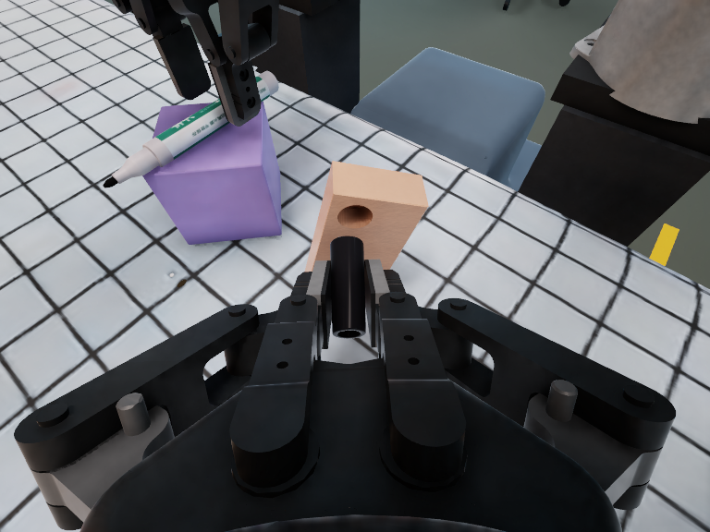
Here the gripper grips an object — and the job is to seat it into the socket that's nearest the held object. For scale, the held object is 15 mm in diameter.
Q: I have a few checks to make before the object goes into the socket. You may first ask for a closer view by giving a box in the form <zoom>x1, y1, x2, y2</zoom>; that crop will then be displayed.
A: <zoom>240, 140, 460, 360</zoom>
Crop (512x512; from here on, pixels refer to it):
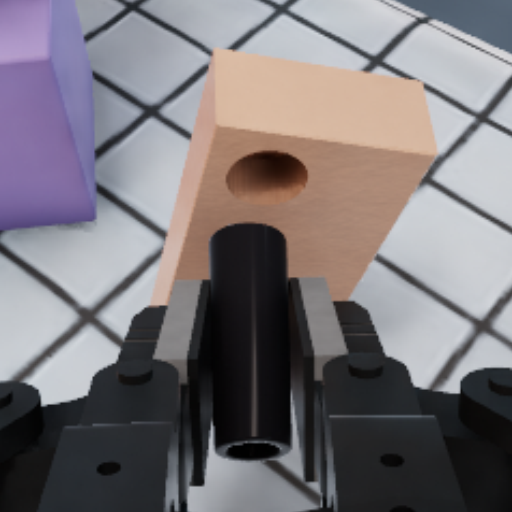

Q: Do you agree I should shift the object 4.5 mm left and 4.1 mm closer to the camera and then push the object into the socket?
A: Not yet. That move goes the wrong way. Swing the object's rear end 5 deg closer to the camera, pivoting on its leading end. Shift the object 4.5 mm right and 4.1 mm closer to the camera. Then guide it straight in.

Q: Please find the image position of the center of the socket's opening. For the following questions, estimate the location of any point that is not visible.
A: (267, 179)

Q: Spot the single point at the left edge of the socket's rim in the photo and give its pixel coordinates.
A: (225, 181)

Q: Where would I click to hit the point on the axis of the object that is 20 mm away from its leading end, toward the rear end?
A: (250, 337)

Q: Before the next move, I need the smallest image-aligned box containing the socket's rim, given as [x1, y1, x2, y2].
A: [226, 151, 307, 205]

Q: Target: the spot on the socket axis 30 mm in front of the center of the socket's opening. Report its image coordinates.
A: (276, 309)

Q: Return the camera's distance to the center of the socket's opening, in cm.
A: 16.3 cm

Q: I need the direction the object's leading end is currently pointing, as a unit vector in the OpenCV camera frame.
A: [-0.03, -0.88, 0.47]

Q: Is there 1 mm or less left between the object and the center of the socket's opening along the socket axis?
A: no

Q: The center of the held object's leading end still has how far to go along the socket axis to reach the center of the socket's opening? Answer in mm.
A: 12.0 mm

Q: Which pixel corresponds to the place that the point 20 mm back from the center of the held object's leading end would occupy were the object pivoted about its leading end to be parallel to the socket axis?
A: (252, 332)

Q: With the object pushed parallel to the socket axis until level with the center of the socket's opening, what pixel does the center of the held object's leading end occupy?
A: (245, 194)

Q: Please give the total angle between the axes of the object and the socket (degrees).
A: 5
